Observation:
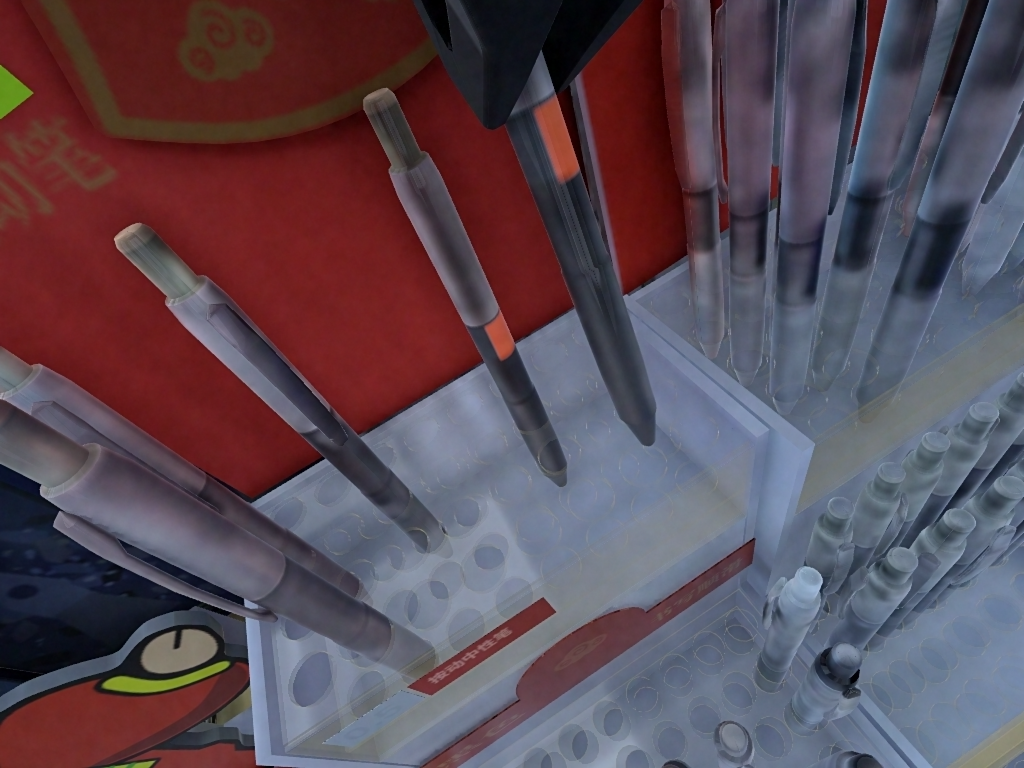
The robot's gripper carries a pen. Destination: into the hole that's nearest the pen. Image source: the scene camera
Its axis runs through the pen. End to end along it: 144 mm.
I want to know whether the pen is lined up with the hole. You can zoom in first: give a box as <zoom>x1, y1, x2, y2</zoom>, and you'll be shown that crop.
<zoom>550, 360, 740, 550</zoom>
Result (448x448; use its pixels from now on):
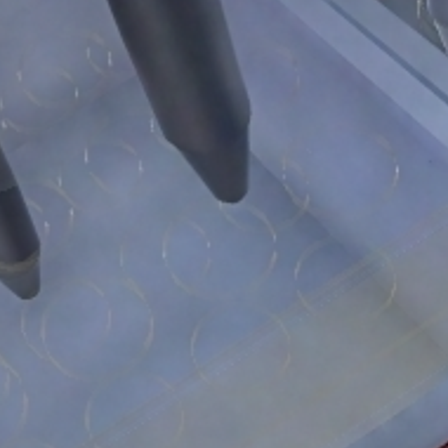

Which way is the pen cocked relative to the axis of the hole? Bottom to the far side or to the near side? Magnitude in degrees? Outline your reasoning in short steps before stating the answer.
If it were straight, the pen would be seen about 31° from end-on
It's seen about 43° from end-on
Its tail end leans 43 - 31 = 12° to the far side, so its bottom points to the near side
So: 12 deg to the near side

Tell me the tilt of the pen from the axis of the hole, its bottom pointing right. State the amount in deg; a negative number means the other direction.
7

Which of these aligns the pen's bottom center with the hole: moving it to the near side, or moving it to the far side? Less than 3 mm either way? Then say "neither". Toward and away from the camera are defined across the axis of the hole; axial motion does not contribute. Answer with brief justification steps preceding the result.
Bottom at (233, 196), hole at (218, 244)
Gap along the axis ≈ 2.1 mm
Pushed straight in, it lands at (235, 205)
Its miss has a component of 36.2 px to the far side
Scale that way ≈ 7.51 px/mm
Offset = 36.2 / 7.51 = 4.8 mm
So: Near side
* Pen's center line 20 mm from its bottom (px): (190, 74)
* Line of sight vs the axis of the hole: 28 deg
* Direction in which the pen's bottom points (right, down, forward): [0.39, 0.72, 0.57]
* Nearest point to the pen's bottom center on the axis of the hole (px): (217, 235)
